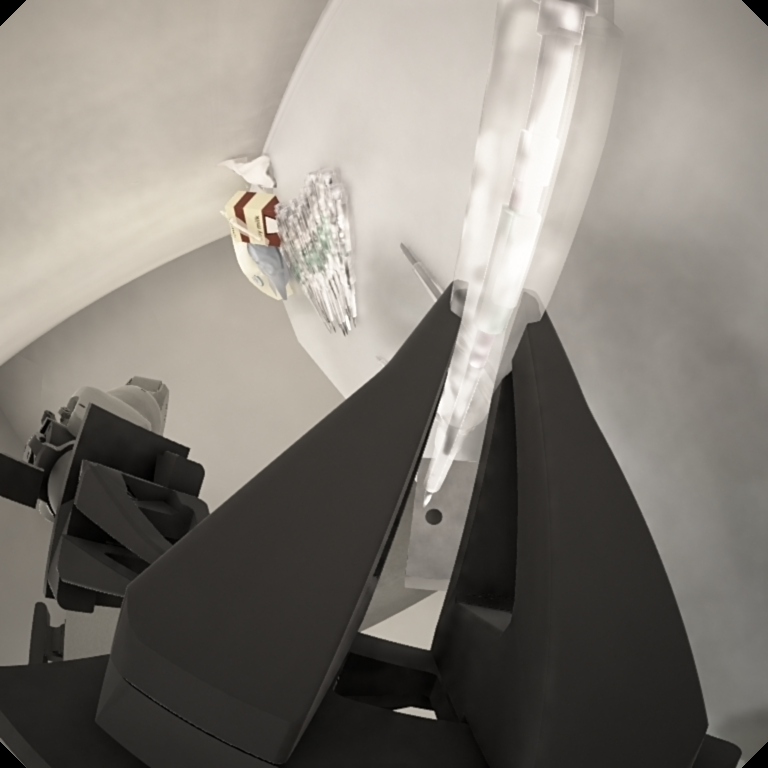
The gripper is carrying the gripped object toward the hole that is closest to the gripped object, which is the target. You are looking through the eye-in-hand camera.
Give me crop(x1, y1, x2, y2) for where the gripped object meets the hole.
crop(370, 460, 470, 560)
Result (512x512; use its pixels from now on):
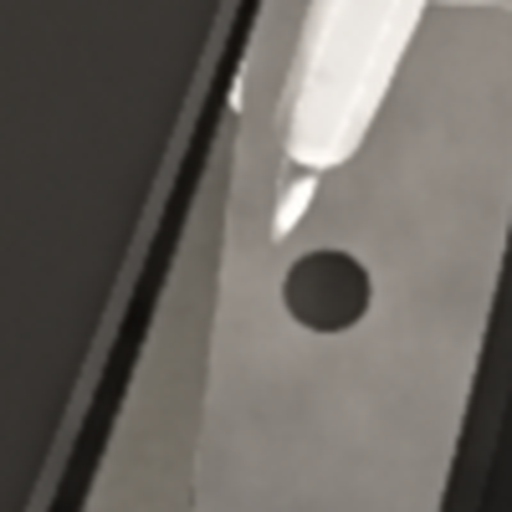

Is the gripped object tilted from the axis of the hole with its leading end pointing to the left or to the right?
Left

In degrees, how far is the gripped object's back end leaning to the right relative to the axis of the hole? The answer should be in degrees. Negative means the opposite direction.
5

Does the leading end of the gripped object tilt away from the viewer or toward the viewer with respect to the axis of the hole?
Toward

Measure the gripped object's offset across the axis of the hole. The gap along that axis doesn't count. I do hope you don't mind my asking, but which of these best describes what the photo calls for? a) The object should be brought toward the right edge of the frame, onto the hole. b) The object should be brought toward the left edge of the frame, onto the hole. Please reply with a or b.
a
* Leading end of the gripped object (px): x=282, y=217
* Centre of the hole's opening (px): x=327, y=290
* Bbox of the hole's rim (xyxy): [282, 248, 371, 333]
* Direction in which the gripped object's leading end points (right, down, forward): [-0.05, 0.64, 0.76]
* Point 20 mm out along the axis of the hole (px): x=347, y=216
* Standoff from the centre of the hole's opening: 0.0152 m
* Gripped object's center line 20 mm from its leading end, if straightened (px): x=296, y=123
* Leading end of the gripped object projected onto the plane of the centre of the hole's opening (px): x=273, y=273
